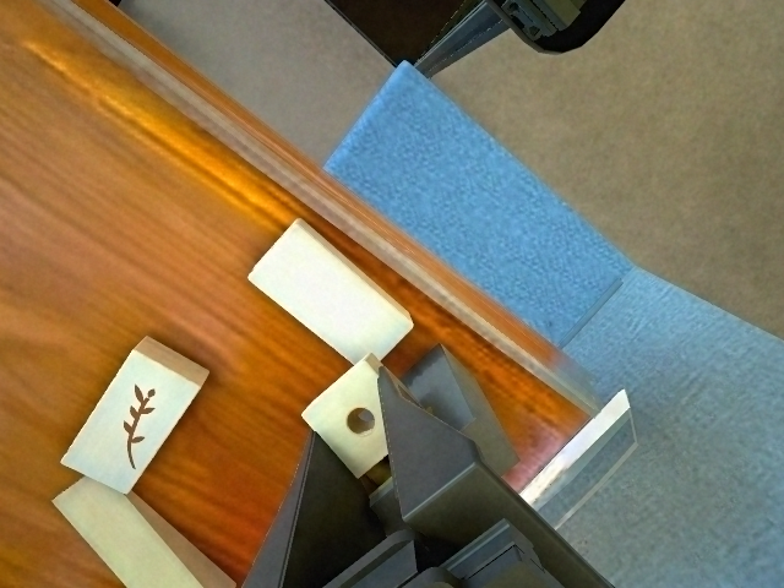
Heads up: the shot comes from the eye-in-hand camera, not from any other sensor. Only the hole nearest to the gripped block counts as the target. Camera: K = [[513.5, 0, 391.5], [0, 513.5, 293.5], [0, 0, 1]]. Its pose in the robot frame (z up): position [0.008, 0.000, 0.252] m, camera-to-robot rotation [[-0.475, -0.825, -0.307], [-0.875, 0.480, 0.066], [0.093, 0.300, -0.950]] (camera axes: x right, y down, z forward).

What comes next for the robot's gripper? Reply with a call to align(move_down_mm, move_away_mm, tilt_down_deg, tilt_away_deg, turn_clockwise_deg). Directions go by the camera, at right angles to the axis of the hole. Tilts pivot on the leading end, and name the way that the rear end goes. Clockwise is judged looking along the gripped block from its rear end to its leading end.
align(2.6, 0.1, 8, -16, -1)

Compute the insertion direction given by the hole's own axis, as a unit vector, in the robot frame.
[-0.97, -0.26, 0.00]

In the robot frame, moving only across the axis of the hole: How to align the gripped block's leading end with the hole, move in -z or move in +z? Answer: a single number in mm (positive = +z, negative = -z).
0.9

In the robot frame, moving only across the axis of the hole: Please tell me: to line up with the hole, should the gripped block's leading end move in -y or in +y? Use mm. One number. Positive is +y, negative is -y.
2.3

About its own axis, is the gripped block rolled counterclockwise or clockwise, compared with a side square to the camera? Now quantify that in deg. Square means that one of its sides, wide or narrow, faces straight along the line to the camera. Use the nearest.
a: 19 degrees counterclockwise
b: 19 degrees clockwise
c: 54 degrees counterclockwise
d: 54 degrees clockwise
b
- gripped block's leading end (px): [391, 445]
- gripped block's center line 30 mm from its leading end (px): [336, 382]
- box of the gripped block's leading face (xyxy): [356, 412, 425, 480]
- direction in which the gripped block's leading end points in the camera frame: [0.66, 0.75, -0.01]
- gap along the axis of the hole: 3.5 mm
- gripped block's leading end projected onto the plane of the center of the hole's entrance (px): [398, 451]
